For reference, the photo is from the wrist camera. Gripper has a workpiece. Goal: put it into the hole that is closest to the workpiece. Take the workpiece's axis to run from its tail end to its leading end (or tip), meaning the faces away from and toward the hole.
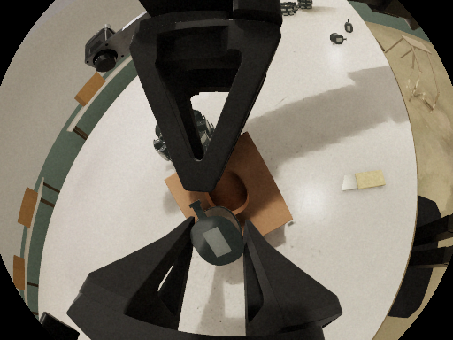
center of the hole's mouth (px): (226, 193)
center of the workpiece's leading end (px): (219, 228)
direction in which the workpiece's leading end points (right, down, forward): [0.03, -0.06, 1.00]
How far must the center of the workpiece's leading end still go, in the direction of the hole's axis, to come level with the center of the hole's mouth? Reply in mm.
Hard to tell when looking along the axis: about 4 to 17 mm. A side view would settle it.
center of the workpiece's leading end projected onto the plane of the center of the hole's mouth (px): (220, 223)
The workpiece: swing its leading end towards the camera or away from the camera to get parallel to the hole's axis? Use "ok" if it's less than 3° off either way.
ok
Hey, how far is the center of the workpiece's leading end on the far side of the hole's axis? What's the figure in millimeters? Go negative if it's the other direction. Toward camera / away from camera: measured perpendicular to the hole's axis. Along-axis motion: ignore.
23.4
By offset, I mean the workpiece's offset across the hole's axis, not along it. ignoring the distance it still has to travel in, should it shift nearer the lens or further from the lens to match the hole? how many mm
nearer the lens, 23.4 mm
